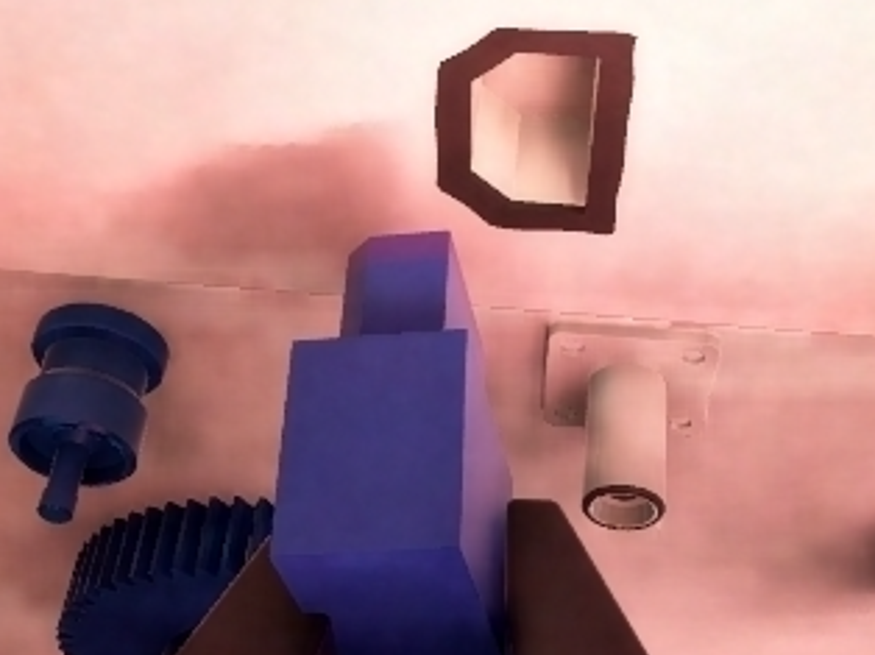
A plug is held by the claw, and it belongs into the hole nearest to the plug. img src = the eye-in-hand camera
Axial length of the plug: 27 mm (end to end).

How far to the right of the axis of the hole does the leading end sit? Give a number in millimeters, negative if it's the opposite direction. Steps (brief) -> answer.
Leading end at [417, 300], hole at [531, 136]
Gap along the axis ≈ 15.4 mm
Pushed straight in, it lands at [438, 153]
Its miss has a component of 90.1 px to the left
Scale that way ≈ 12.14 px/mm
Offset = 90.1 / 12.14 = 7.4 mm
Final answer: -7.4

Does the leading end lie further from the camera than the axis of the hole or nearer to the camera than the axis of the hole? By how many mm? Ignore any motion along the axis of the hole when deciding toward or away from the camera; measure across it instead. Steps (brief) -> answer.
Leading end at [417, 300], hole at [531, 136]
Gap along the axis ≈ 15.4 mm
Pushed straight in, it lands at [438, 153]
Its miss has a component of 28.0 px further from the camera
Scale that way ≈ 8.26 px/mm
Offset = 28.0 / 8.26 = 3.4 mm
Final answer: Further, 3.4 mm

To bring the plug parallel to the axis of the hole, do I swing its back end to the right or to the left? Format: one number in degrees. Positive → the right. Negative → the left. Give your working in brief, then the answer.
Leading end at [417, 300]
20 mm back along its center line: [403, 534]
If it were straight, that would be at [384, 530]
The difference has a component of 19.1 px to the right
At about 14.44 px/mm, that's 19.1 / 14.44 = 1.3 mm
Its back end leans asin(1.3 / 20) = 4° that way, so its leading end points to the left
Final answer: -4

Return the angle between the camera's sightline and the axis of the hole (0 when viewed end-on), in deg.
47°

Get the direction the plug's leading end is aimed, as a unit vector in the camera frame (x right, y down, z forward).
[0.03, -0.80, 0.60]

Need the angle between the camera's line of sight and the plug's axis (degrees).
54°
